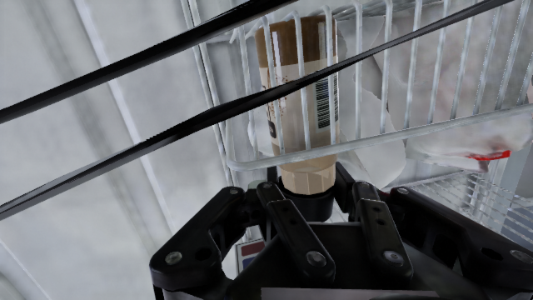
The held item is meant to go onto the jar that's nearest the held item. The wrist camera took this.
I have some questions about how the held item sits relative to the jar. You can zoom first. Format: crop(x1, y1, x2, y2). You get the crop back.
crop(260, 130, 380, 250)
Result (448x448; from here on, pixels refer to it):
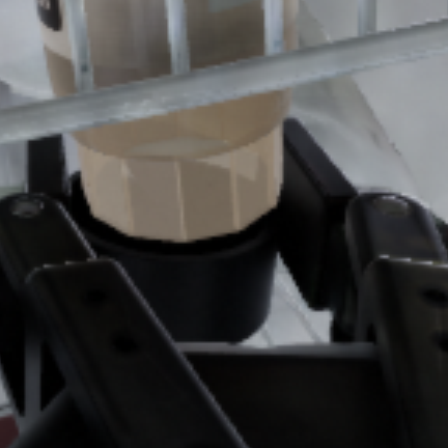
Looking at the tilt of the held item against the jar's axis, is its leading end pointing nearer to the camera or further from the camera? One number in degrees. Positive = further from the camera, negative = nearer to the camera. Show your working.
Leading end at [164, 201]
20 mm back along its center line: [160, 289]
If it were straight, that would be at [172, 282]
The difference has a component of 7.0 px nearer to the camera
At about 3.19 px/mm, that's 7.0 / 3.19 = 2.2 mm
Its back end leans asin(2.2 / 20) = 6° that way, so its leading end points further from the camera
So: 6
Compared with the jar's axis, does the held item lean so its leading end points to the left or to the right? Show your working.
Leading end at [164, 201]
20 mm back along its center line: [160, 289]
If it were straight, that would be at [172, 282]
The difference has a component of 12.8 px to the left
At about 4.9 px/mm, that's 12.8 / 4.9 = 2.6 mm
Its back end leans asin(2.6 / 20) = 7° that way, so its leading end points to the right
So: right
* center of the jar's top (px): [180, 183]
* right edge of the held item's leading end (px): [279, 208]
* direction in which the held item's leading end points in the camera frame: [0.00, -0.94, -0.33]
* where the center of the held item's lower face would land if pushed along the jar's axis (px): [163, 184]
